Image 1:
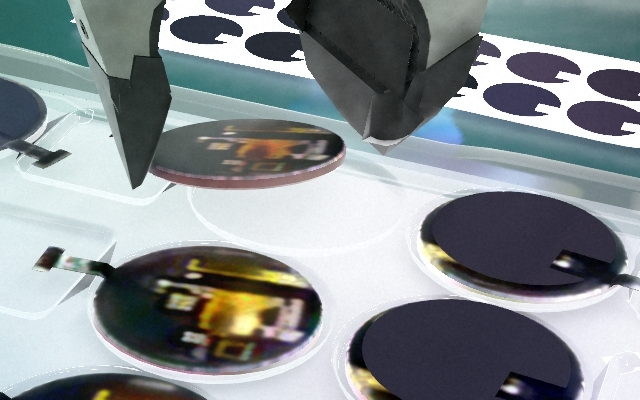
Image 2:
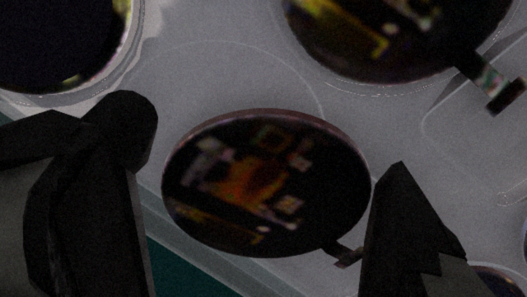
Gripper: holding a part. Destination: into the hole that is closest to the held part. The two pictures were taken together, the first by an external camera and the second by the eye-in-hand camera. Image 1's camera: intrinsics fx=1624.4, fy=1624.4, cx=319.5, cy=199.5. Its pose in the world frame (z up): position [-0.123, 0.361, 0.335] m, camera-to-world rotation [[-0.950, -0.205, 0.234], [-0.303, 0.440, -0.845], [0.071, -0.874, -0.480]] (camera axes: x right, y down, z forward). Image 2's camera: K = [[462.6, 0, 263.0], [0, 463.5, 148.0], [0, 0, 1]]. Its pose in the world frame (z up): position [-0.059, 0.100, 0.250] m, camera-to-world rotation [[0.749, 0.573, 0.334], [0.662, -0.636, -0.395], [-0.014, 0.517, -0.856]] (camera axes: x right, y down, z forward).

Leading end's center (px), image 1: (244, 159)
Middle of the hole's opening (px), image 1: (297, 192)
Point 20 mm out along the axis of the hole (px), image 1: (303, 112)
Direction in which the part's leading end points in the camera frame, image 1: [0.01, 0.95, 0.32]
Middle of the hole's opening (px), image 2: (220, 146)
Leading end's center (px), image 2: (265, 188)
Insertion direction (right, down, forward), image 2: [0.01, -0.52, 0.86]
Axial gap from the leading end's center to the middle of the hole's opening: 6.6 mm
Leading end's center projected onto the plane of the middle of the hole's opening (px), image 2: (266, 171)
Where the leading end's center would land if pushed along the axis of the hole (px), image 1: (242, 184)
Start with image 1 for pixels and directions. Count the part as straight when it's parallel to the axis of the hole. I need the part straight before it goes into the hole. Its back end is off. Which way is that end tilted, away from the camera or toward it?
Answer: Away from the camera.
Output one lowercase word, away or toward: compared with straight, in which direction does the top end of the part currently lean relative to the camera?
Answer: away
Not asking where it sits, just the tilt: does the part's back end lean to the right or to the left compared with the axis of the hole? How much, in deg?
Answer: 5° left
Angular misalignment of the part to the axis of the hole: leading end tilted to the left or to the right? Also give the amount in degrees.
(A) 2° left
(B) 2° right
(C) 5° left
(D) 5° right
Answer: D
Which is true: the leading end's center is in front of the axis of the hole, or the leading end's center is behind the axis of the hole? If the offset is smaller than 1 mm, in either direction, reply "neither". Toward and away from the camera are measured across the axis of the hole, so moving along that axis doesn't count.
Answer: Behind
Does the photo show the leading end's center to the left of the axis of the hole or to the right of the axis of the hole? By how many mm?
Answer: 12.4 mm left
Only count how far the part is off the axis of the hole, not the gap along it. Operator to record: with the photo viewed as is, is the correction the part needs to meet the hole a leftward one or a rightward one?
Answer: Rightward
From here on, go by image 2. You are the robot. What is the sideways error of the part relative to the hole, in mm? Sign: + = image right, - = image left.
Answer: +11.2 mm
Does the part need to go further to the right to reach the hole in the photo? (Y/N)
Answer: N
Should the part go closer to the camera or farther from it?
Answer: Closer
